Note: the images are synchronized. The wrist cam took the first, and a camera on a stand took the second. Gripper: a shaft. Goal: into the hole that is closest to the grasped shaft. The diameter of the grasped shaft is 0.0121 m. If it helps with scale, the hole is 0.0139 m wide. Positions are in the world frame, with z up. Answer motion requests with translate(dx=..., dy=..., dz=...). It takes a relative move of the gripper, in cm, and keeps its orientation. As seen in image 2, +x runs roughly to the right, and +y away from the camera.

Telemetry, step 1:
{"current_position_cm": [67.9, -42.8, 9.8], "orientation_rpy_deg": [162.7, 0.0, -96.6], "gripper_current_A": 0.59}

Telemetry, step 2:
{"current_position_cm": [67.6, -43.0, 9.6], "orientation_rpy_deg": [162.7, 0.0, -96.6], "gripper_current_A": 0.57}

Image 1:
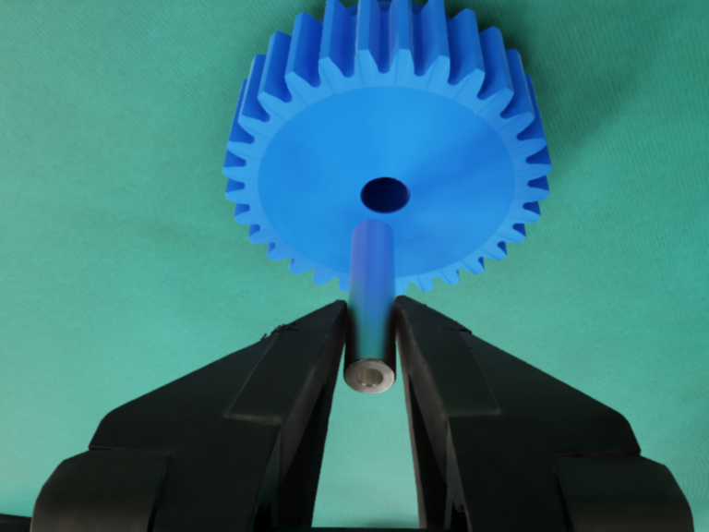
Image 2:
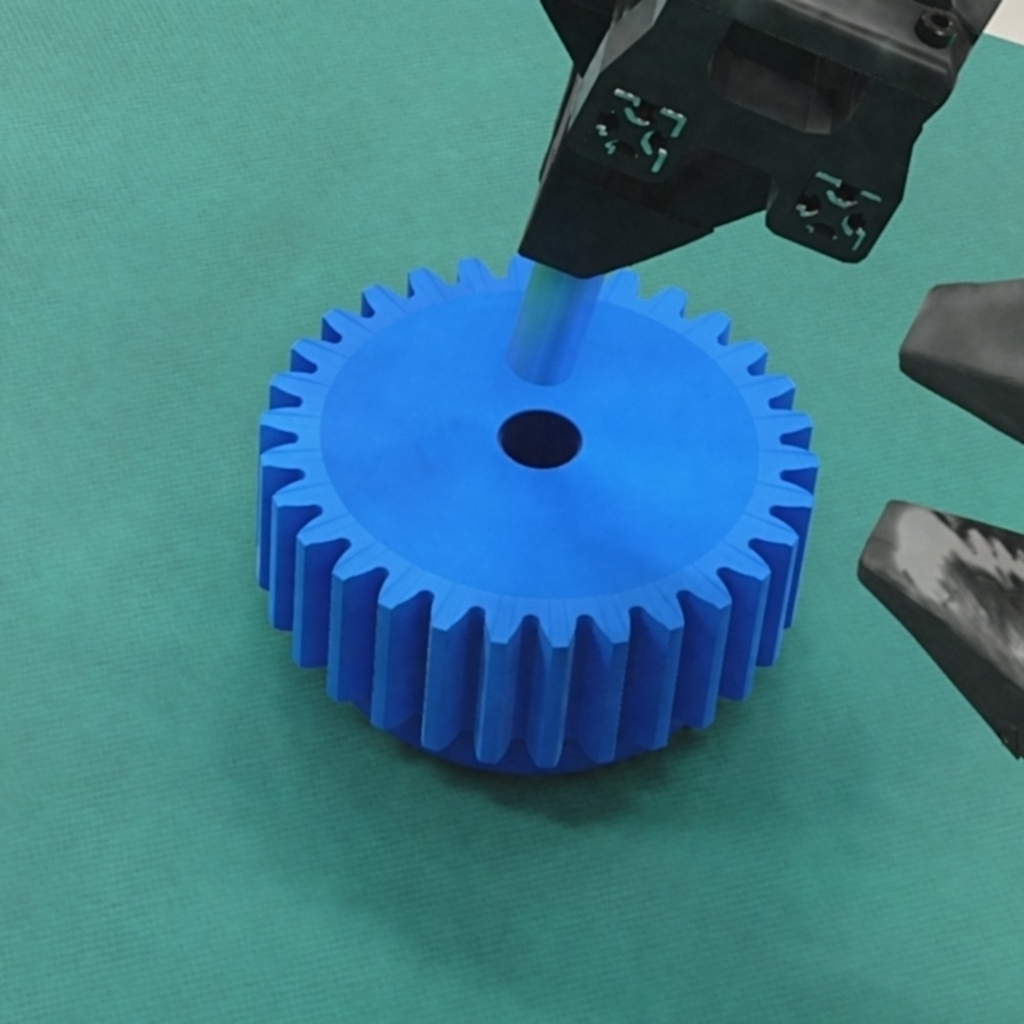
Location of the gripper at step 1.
[67.9, -42.8, 9.8]
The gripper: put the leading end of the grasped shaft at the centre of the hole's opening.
translate(dx=0.1, dy=-0.4, dz=-1.5)
